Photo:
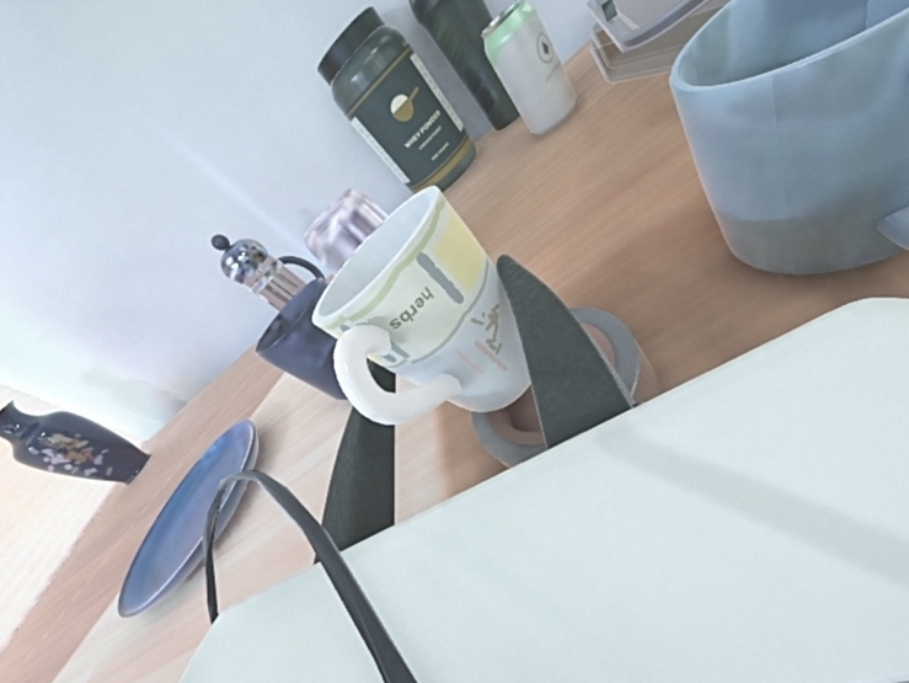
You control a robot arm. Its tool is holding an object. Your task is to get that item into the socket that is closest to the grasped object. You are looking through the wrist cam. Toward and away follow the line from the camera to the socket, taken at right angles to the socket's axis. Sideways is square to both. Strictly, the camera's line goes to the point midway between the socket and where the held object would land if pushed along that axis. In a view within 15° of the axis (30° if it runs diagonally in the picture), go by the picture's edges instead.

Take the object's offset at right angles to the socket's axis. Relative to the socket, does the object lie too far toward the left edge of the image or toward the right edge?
It lies too far toward the left edge.
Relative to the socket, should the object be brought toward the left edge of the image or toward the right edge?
It should be brought toward the right edge.
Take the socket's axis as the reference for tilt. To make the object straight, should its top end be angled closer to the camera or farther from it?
It should be angled closer to the camera.
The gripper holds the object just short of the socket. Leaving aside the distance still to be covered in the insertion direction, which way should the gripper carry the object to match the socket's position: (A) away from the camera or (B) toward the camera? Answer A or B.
B
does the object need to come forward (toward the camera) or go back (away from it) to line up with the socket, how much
forward, 19 mm
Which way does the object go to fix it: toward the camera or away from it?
Toward the camera, 19 mm.
